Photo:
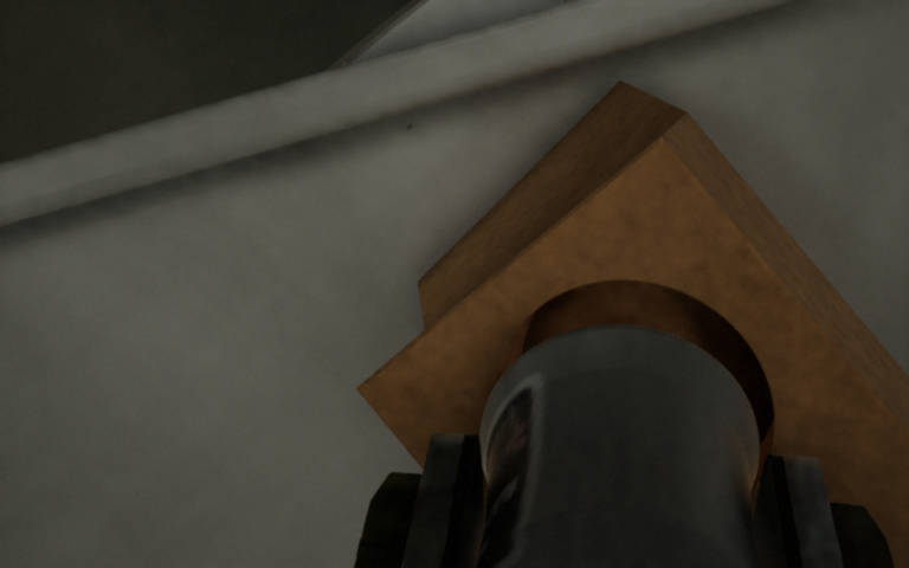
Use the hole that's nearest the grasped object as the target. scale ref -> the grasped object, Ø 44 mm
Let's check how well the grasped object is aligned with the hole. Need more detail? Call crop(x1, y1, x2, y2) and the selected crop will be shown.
crop(420, 88, 900, 568)
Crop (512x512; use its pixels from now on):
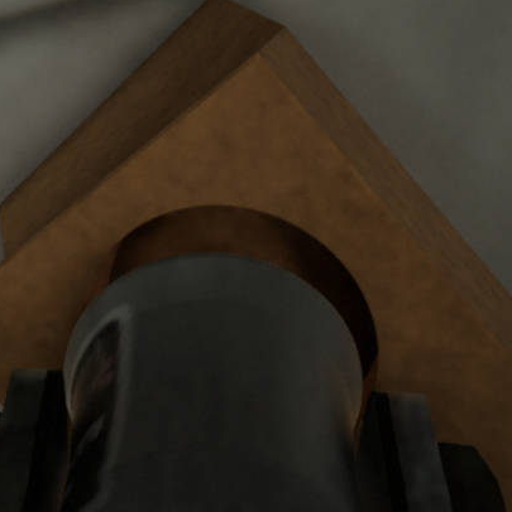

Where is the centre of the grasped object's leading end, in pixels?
[209, 379]

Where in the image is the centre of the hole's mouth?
[222, 348]

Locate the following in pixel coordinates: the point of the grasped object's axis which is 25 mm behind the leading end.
[209, 484]

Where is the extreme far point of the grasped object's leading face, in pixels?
[158, 486]

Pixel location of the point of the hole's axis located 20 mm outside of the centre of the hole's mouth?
[198, 401]

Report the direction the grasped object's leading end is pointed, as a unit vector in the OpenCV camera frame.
[0.14, -0.41, 0.90]

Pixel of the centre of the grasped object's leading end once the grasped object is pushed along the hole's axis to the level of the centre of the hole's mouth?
[217, 361]

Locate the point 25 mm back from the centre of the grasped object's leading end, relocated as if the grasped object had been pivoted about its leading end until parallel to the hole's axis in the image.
[175, 455]

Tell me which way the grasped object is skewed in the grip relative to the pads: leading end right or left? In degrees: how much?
left, 0.2 degrees

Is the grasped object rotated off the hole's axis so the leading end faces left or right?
left

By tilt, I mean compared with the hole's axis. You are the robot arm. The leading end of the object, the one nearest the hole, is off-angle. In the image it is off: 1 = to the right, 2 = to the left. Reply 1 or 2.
2

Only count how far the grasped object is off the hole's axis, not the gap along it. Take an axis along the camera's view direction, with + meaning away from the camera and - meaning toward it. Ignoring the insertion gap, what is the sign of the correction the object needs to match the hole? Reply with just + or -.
-

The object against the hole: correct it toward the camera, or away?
toward the camera

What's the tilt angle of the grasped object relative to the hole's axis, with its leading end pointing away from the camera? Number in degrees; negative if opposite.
-5.0

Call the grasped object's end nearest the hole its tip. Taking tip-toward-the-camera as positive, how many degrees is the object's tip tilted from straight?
5.0 degrees

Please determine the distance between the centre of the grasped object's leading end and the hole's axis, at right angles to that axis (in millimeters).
2.3 mm
